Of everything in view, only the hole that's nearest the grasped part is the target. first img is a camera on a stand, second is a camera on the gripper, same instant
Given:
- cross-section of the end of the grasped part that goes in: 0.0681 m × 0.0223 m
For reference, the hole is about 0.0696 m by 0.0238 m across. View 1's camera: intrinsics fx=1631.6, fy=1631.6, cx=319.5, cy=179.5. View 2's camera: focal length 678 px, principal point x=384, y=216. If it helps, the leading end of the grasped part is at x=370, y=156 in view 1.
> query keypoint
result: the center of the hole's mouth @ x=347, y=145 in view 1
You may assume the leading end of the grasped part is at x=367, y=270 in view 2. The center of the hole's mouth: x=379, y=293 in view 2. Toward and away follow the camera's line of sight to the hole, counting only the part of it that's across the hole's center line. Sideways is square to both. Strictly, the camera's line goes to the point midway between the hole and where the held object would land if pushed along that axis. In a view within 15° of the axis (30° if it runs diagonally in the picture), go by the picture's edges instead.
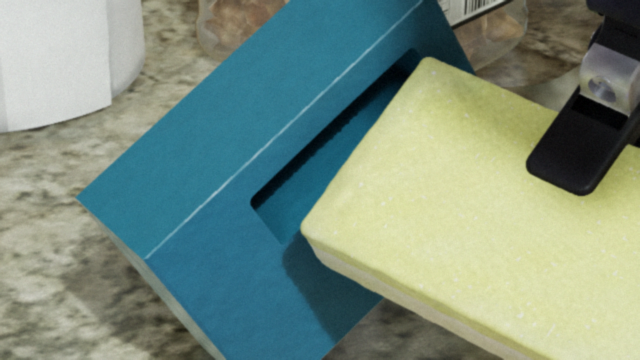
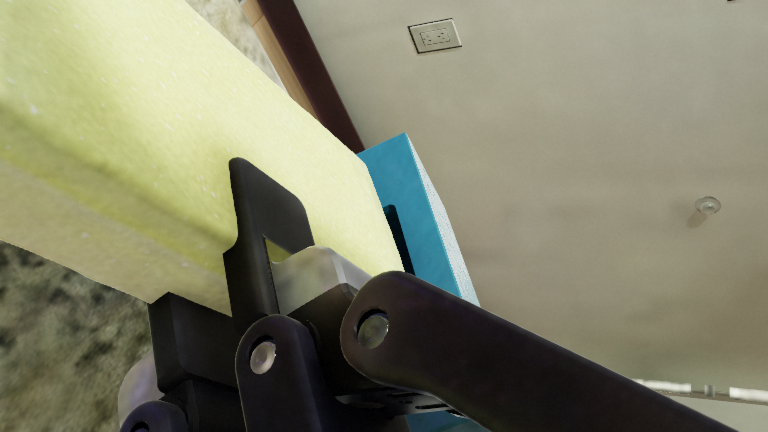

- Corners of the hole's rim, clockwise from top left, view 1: x=247, y=200, x=413, y=43, x=441, y=94, x=281, y=246
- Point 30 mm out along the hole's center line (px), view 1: x=407, y=187
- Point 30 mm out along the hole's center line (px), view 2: x=333, y=227
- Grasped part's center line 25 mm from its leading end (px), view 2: x=315, y=233
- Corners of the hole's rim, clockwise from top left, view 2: x=330, y=231, x=395, y=202, x=443, y=376, x=358, y=410
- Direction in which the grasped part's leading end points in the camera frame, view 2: [0.51, 0.42, 0.75]
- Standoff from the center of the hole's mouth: 11.5 mm
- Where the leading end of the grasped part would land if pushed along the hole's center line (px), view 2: x=384, y=294
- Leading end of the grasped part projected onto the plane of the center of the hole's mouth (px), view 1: x=347, y=140
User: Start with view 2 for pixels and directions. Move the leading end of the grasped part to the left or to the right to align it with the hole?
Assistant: Left
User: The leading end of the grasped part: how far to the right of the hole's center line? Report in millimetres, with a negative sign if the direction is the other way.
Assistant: 1.1
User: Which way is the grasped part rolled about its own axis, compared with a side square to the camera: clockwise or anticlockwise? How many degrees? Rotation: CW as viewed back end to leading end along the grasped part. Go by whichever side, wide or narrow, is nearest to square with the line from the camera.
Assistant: Clockwise, 31°
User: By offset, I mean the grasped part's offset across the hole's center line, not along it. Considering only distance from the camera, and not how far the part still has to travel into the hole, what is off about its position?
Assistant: It is too close to the camera
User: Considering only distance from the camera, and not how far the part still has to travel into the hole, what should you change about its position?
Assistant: Move it farther from the camera
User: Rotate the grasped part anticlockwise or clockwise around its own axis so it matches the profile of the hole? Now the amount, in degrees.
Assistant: 0°
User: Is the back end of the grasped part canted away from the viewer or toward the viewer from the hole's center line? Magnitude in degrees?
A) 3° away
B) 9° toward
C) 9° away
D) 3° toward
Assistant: B
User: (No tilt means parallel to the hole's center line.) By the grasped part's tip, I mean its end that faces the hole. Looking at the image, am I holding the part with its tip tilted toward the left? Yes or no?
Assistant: No
